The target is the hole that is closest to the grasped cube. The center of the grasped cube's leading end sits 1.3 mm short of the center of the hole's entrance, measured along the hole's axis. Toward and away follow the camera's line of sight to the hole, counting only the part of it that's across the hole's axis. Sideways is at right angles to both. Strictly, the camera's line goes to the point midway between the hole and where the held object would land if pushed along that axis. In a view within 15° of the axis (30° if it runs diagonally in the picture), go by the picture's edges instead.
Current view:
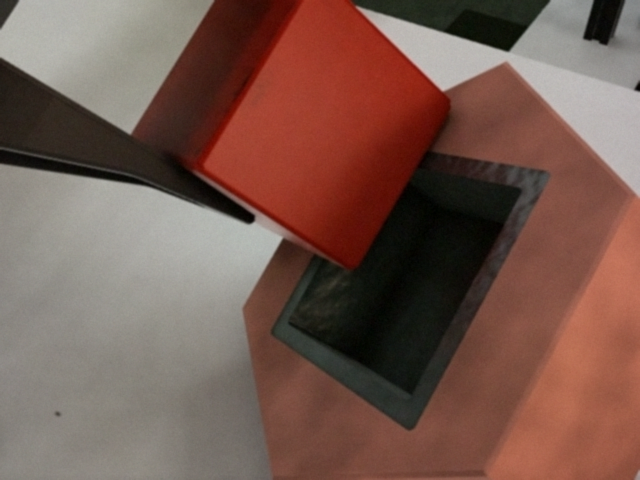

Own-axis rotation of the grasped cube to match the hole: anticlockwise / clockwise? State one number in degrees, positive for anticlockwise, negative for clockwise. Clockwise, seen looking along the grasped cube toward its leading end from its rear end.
1.4
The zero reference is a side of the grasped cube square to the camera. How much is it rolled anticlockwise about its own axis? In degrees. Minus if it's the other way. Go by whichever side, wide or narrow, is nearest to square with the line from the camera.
12.2
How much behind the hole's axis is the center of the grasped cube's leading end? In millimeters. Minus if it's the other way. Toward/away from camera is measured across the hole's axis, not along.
36.0
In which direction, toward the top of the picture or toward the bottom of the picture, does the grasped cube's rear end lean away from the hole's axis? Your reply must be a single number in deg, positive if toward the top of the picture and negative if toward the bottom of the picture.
0.4
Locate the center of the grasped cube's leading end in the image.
(350, 171)
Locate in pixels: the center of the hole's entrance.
(391, 263)
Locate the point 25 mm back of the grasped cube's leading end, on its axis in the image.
(286, 122)
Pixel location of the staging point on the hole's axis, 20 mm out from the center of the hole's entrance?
(334, 224)
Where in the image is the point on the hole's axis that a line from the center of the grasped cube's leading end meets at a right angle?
(388, 261)
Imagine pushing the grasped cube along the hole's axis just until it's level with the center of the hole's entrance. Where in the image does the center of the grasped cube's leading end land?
(354, 174)
